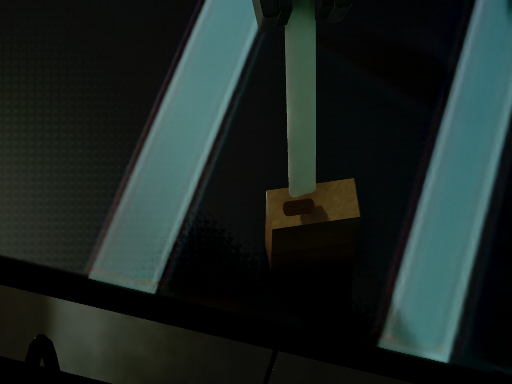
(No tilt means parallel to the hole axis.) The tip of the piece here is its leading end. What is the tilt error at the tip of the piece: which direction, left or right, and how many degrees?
Right, 3°
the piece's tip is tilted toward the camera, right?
yes
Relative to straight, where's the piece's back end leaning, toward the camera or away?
It's leaning away from the camera.
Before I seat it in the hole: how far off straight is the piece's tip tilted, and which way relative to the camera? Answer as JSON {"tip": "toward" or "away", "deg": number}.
{"tip": "toward", "deg": 15}
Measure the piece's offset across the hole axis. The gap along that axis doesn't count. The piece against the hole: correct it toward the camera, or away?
toward the camera
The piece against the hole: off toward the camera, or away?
away
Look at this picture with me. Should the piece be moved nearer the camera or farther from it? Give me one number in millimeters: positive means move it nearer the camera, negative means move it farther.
+4.3 mm
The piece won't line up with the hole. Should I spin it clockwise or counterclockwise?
Spin it 9° clockwise.
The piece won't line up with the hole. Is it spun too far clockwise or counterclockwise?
It's spun 9° too far counterclockwise.
